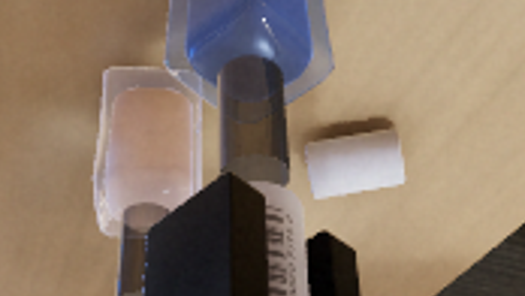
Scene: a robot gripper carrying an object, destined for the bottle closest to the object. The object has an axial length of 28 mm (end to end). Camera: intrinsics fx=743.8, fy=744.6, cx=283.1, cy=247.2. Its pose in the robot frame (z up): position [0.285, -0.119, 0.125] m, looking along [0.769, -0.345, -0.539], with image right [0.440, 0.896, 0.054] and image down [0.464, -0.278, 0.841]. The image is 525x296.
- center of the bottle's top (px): (254, 177)
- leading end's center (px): (255, 213)
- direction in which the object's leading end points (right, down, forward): [-0.05, -0.80, 0.59]
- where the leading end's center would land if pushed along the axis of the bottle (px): (253, 178)
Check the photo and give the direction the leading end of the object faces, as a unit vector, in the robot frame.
[0.06, -0.02, -1.00]
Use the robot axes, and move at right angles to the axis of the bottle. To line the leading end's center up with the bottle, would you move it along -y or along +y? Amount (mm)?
0 mm
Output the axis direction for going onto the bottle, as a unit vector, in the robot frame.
[0.00, 0.00, -1.00]
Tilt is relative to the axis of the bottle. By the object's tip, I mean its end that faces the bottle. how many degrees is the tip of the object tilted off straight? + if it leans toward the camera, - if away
-4°
